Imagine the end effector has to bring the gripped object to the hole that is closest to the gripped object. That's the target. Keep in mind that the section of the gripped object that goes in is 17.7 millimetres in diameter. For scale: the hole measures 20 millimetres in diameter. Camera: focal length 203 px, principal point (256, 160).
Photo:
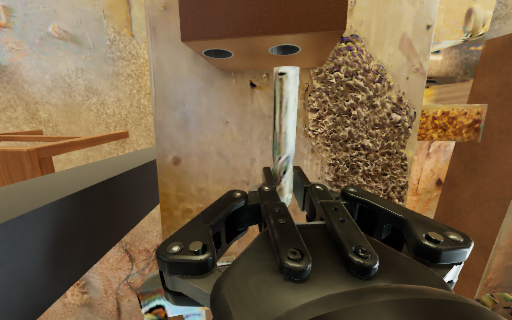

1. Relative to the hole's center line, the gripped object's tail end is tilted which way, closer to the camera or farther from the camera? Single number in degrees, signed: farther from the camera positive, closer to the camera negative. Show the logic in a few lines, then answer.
If it were straight, the gripped object would be seen about 77° from end-on
It's seen about 83° from end-on
Its tail end leans 83 - 77 = 6° farther from the camera, so its leading end points closer to the camera
Final answer: 6
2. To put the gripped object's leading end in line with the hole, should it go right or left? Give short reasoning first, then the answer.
Leading end at (286, 68), hole at (284, 50)
Gap along the axis ≈ 11.3 mm
Pushed straight in, it lands at (286, 50)
Its miss has a component of 2.5 px right
Scale that way ≈ 1.46 px/mm
Offset = 2.5 / 1.46 = 1.7 mm
Final answer: left
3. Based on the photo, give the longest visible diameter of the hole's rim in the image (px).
30 px
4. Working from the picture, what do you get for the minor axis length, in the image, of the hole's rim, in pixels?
10 px
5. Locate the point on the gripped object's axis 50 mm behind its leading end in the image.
(283, 138)
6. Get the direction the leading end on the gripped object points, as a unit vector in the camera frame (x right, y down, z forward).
[0.00, -0.96, -0.30]
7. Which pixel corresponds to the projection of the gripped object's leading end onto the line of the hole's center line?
(284, 67)
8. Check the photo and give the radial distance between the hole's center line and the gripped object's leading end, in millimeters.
1.8 mm
